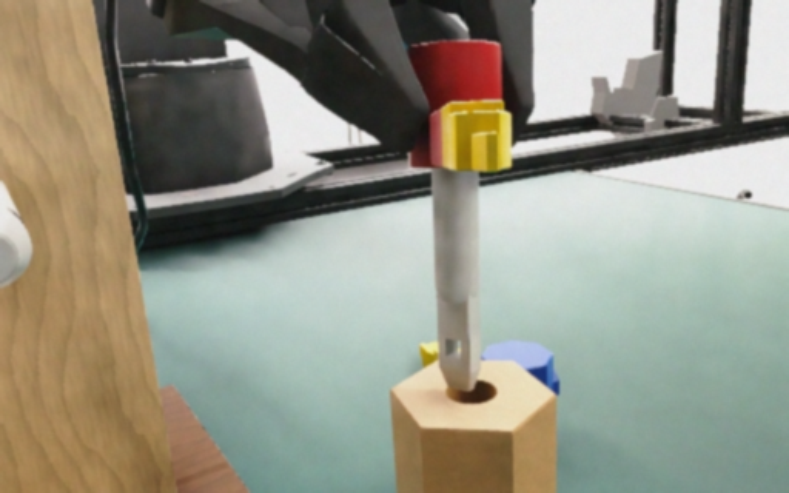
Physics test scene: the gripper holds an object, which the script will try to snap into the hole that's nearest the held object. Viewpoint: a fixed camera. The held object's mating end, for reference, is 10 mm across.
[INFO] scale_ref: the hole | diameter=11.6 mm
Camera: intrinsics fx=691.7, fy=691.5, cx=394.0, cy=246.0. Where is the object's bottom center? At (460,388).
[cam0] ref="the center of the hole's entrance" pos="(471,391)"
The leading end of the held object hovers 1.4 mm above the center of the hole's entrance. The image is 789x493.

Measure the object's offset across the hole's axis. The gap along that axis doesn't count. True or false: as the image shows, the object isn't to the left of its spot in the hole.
False
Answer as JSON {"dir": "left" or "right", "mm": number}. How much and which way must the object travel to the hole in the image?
{"dir": "right", "mm": 2.4}
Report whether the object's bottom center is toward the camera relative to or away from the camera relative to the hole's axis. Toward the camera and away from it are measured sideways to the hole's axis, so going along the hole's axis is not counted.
Toward
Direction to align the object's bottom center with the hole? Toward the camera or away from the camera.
Away
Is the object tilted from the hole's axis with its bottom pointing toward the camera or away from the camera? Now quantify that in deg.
Toward, 8°
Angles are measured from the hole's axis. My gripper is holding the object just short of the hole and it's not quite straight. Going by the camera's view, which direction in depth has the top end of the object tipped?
Away from the camera
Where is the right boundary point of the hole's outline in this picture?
(497,390)
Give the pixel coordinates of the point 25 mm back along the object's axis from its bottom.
(457,278)
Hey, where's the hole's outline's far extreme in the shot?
(470,379)
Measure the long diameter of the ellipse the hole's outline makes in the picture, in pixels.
52 px
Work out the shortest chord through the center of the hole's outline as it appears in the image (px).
25 px
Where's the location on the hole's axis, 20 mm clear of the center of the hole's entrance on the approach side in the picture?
(468,308)
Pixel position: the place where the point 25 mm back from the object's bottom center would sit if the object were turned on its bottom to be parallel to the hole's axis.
(456,283)
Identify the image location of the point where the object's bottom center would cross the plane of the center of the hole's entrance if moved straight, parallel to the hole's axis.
(460,394)
